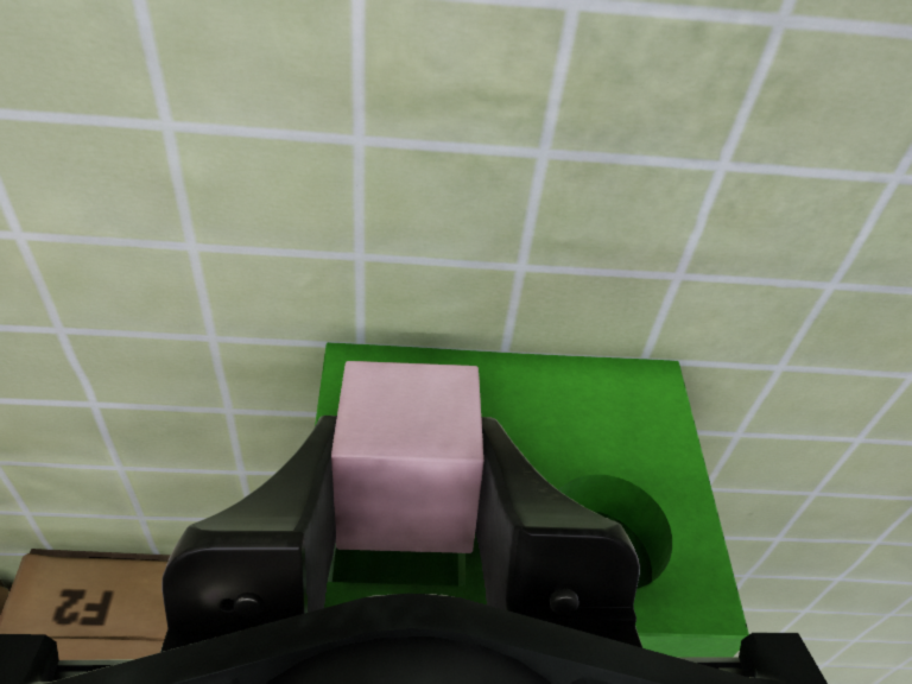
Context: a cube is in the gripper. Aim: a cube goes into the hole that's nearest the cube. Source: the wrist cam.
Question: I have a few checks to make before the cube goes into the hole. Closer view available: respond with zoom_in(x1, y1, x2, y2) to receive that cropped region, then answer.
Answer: zoom_in(260, 390, 540, 670)
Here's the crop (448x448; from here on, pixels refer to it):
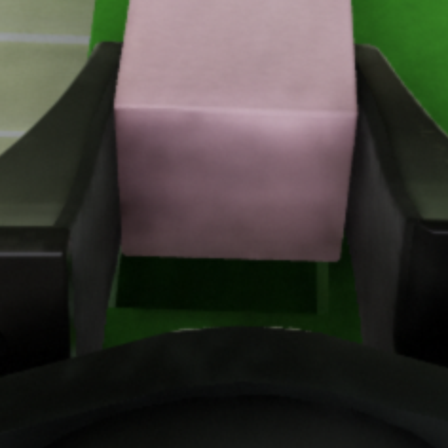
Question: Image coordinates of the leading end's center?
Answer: [234, 176]
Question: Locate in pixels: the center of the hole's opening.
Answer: [222, 211]
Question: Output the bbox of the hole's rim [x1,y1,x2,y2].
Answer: [105, 117, 328, 314]
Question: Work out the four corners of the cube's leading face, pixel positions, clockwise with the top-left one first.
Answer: [141, 99], [334, 105], [340, 264], [120, 258]
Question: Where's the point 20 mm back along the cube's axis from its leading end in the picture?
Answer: [237, 94]
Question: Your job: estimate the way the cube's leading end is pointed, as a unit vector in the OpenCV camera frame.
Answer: [-0.06, 0.79, 0.61]
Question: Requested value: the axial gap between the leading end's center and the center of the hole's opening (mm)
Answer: 4.9
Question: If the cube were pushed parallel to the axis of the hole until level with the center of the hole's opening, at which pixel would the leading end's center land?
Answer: [233, 191]
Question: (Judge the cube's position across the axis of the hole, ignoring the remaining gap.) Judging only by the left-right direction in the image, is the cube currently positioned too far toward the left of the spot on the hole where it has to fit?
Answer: No
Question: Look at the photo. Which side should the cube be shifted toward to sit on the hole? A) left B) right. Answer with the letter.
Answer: A
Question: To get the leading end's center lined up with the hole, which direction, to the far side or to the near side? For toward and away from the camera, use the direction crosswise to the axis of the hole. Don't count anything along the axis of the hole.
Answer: near side
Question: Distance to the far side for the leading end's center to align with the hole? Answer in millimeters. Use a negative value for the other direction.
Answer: -4.0
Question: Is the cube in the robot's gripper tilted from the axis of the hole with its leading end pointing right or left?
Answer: right
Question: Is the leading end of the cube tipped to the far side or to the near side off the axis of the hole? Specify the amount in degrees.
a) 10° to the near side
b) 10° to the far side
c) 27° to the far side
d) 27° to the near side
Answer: a
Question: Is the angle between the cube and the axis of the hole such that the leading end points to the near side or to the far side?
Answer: near side
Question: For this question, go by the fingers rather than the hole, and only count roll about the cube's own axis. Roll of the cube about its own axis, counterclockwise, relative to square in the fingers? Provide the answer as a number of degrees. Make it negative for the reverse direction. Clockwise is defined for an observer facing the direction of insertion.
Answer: -1
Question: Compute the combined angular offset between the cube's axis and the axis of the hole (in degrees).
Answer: 10
